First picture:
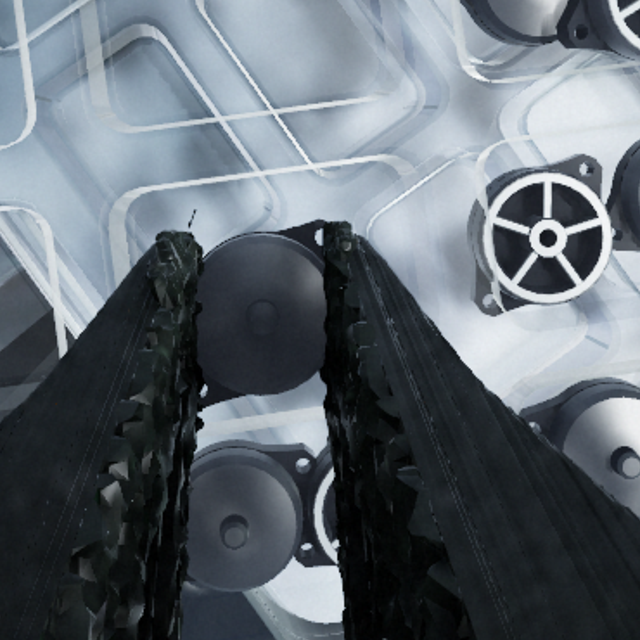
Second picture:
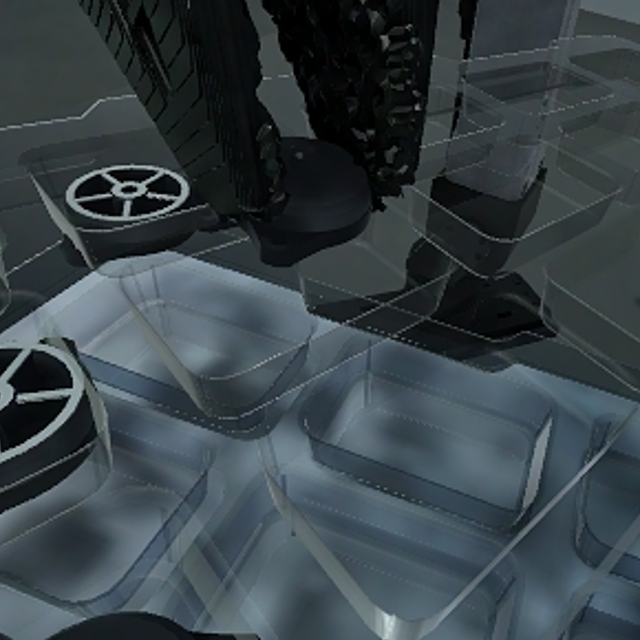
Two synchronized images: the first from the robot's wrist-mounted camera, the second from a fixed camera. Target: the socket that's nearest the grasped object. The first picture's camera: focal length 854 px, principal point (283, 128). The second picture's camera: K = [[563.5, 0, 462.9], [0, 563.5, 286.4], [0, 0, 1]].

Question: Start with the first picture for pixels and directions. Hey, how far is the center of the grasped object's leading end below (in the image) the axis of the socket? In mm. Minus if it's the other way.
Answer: 4
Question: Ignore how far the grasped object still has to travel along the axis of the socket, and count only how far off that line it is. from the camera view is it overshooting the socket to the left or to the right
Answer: to the left
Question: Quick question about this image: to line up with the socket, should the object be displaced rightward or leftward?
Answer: It should be displaced rightward.
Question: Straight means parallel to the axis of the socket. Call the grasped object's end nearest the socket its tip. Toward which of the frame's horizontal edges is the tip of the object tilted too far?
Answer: Toward the bottom edge
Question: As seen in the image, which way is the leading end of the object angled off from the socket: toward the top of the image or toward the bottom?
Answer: bottom
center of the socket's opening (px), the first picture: (275, 270)
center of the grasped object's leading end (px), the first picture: (261, 310)
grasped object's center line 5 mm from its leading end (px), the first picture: (262, 314)
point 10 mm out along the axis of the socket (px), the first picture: (277, 283)
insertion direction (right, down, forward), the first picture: [-0.04, 0.02, 1.00]
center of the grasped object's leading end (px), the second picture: (302, 205)
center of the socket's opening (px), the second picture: (302, 261)
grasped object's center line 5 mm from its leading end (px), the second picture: (303, 174)
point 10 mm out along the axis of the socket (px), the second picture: (301, 200)
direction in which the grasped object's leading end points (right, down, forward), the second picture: [-0.22, 0.72, 0.66]
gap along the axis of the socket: 7 mm
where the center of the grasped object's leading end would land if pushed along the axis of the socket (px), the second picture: (302, 243)
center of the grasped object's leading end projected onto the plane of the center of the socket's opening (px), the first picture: (260, 300)
